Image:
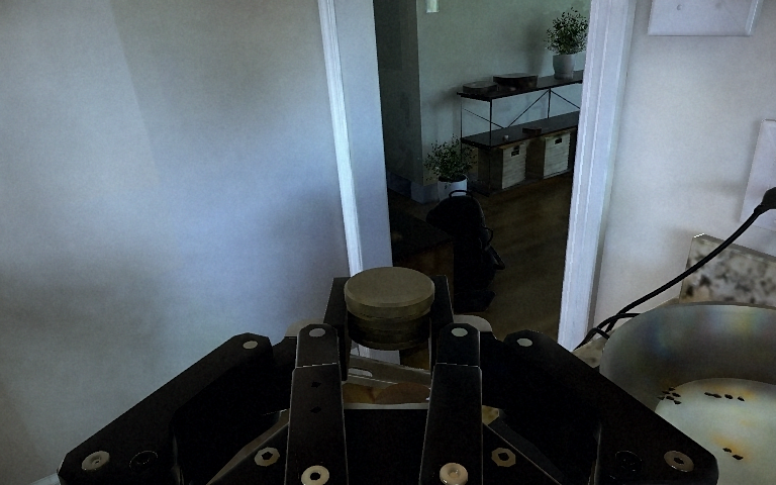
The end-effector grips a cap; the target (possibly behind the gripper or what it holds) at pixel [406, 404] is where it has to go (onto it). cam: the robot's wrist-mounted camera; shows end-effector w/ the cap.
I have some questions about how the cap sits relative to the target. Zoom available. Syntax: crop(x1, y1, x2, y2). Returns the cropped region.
crop(280, 235, 530, 485)
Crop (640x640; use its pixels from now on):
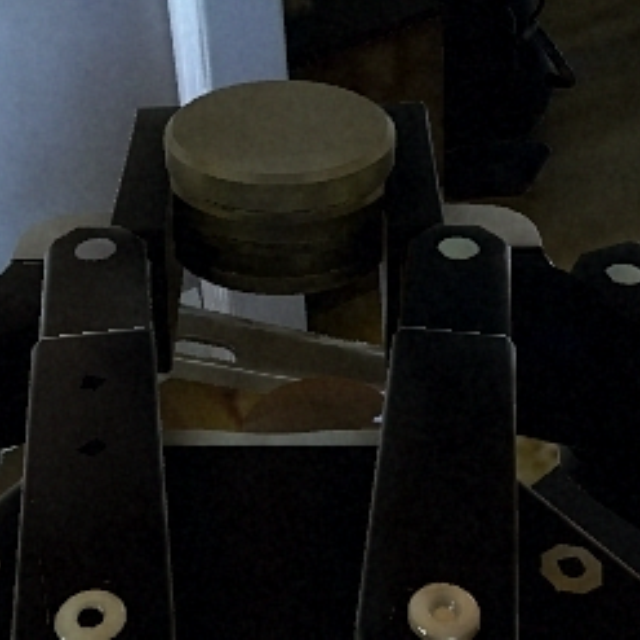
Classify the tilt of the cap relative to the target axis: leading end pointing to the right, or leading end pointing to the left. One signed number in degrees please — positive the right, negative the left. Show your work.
Leading end at [281, 234]
10 mm back along its center line: [280, 169]
If it were straight, that would be at [276, 172]
The difference has a component of 4.4 px to the right
At about 7.39 px/mm, that's 4.4 / 7.39 = 0.6 mm
Its back end leans asin(0.6 / 10) = 3° that way, so its leading end points to the left
Final answer: -3
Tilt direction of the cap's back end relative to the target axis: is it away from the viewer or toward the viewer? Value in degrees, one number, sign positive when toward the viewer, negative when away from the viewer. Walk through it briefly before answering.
Leading end at [281, 234]
10 mm back along its center line: [280, 169]
If it were straight, that would be at [276, 172]
The difference has a component of 3.4 px away from the viewer
At about 4.0 px/mm, that's 3.4 / 4.0 = 0.8 mm
Its back end leans asin(0.8 / 10) = 5° that way, so its leading end points toward the viewer
Final answer: -5
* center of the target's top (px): [322, 433]
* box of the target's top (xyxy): [240, 376, 405, 497]
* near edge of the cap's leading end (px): [285, 296]
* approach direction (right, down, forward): [0.07, 0.90, 0.43]
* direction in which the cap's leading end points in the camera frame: [0.01, 0.94, 0.35]
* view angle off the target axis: 46°
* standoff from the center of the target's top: 36.1 mm
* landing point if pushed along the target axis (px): [297, 433]
